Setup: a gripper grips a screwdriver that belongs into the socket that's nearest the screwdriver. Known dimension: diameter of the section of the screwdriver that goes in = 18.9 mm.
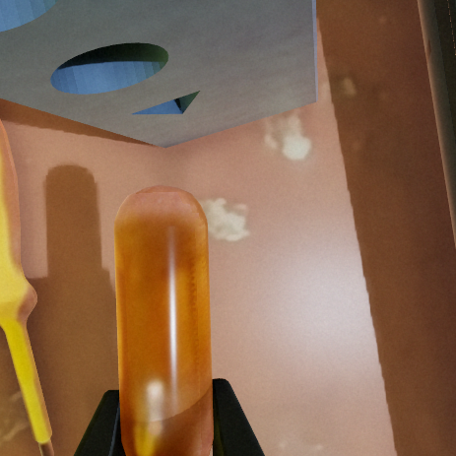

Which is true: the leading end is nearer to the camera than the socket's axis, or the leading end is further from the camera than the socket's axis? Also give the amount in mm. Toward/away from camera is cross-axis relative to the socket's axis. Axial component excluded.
2.8 mm further

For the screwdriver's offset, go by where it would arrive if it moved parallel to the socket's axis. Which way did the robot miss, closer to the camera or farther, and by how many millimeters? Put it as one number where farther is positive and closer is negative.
+2.8 mm

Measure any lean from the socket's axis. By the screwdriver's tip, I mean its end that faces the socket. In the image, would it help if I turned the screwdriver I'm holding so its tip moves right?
No
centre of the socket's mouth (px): (110, 71)
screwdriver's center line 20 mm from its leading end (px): (162, 285)
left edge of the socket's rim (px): (51, 85)
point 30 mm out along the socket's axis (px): (148, 228)

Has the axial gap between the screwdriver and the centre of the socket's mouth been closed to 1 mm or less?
no
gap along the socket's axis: 22.1 mm
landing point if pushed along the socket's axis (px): (132, 71)
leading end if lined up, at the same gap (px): (138, 188)
